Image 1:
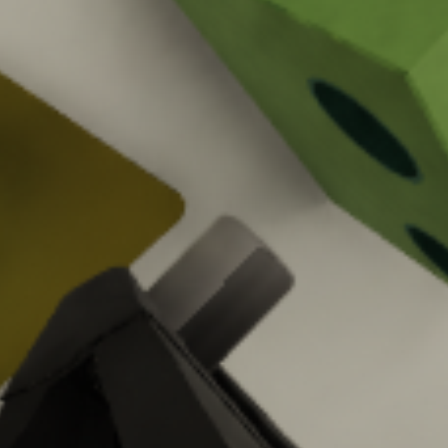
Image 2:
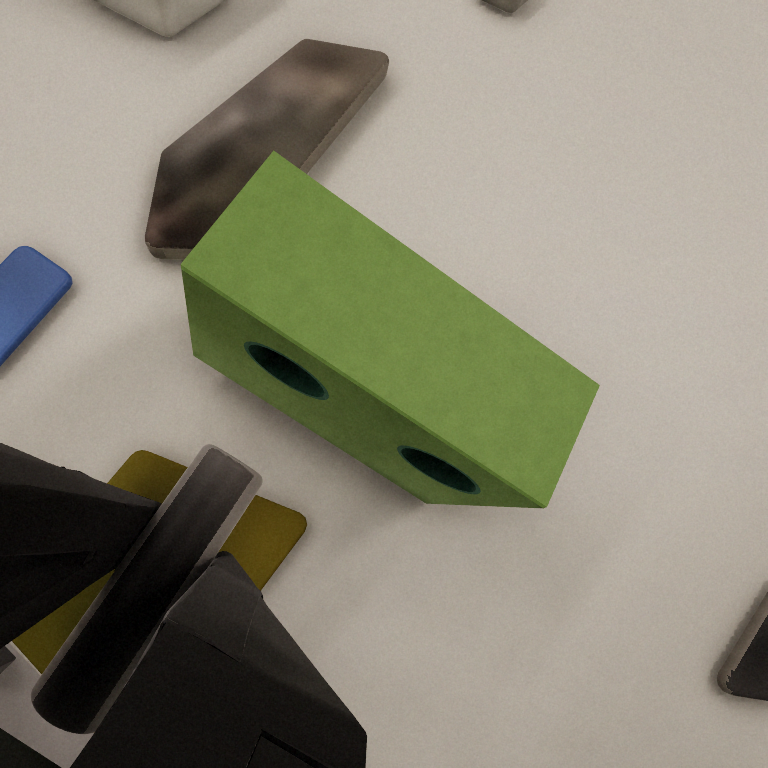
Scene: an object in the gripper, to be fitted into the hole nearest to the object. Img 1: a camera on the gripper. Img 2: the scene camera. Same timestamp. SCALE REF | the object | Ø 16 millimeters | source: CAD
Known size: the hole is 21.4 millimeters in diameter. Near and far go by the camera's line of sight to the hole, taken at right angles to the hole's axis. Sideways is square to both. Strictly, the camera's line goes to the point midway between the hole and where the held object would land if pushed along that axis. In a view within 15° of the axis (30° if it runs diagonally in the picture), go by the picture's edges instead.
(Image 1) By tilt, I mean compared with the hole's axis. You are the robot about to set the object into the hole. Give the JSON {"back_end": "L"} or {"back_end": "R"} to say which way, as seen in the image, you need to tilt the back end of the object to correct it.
{"back_end": "R"}

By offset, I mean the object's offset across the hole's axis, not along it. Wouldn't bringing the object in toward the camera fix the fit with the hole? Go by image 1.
Yes

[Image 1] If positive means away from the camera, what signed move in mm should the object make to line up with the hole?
-2 mm
